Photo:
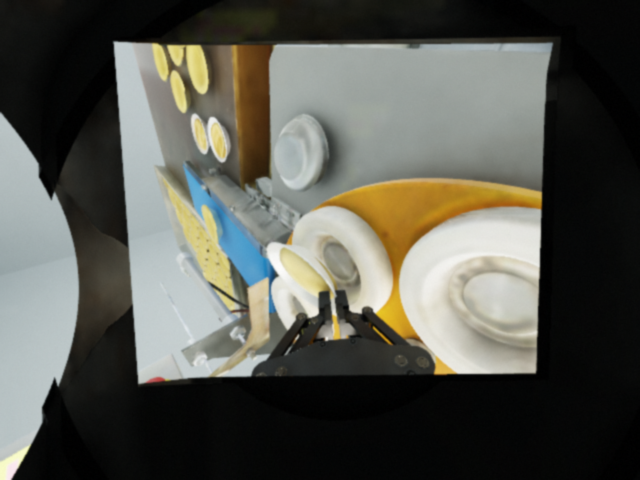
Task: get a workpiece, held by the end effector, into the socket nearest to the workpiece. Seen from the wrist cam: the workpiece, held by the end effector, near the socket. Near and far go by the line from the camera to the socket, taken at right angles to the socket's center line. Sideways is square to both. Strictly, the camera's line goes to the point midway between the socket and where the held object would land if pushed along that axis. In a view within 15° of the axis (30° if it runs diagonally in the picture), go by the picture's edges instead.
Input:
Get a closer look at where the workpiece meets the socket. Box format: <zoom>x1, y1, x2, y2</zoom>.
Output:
<zoom>250, 180, 420, 350</zoom>
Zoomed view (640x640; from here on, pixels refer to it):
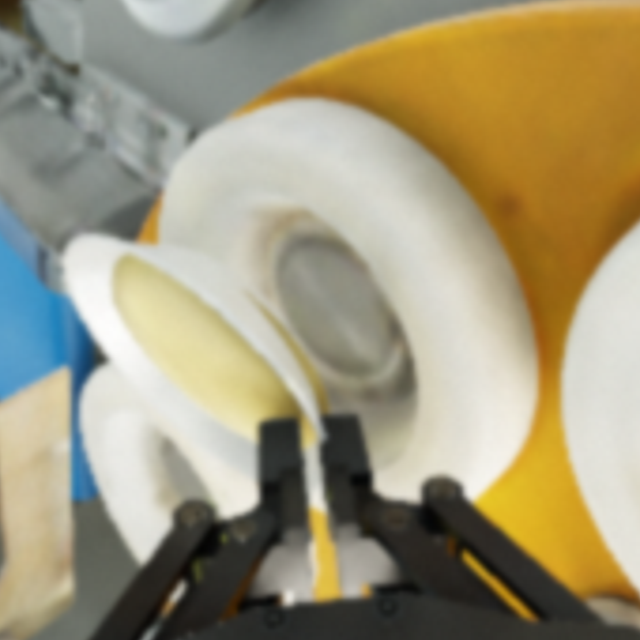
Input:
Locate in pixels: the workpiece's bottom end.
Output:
(230, 326)
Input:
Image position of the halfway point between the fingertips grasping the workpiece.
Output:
(307, 422)
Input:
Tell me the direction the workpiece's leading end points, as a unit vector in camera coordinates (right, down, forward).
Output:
[0.61, -0.62, 0.49]
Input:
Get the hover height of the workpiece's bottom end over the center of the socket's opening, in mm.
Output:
13.6
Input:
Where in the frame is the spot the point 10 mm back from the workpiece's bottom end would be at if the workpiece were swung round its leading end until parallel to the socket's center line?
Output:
(196, 345)
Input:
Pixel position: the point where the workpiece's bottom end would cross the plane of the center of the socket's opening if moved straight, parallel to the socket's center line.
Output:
(274, 303)
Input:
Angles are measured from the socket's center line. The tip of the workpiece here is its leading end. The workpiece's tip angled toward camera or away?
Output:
toward
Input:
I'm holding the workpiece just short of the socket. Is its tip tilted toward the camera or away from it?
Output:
Toward the camera.
